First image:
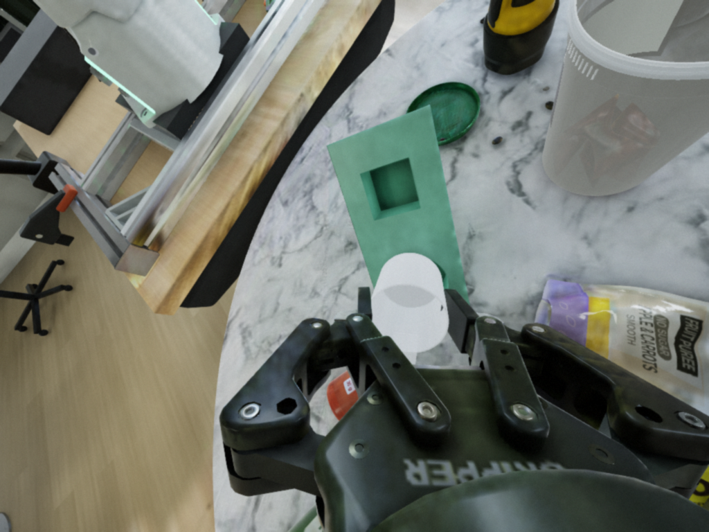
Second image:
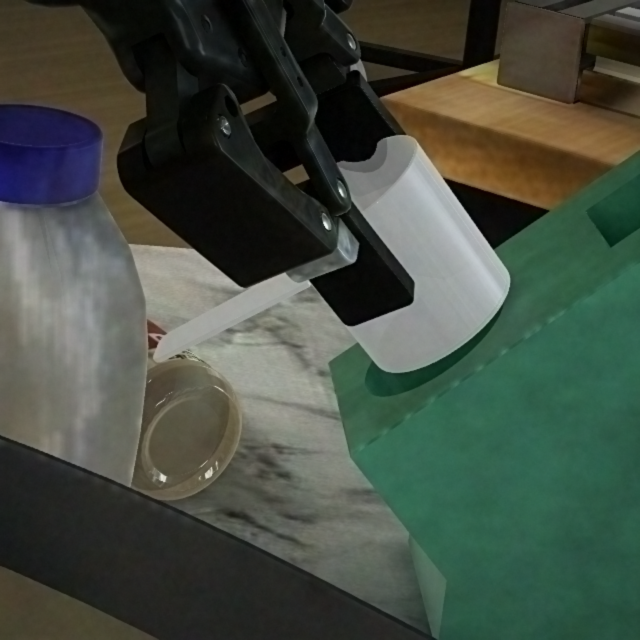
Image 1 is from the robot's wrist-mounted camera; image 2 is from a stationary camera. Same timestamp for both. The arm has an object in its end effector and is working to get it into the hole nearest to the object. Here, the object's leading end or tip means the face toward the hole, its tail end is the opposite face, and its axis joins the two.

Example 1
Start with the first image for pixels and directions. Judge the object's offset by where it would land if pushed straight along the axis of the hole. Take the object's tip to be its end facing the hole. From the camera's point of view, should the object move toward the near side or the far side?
Toward the far side.

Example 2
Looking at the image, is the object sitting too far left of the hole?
Yes
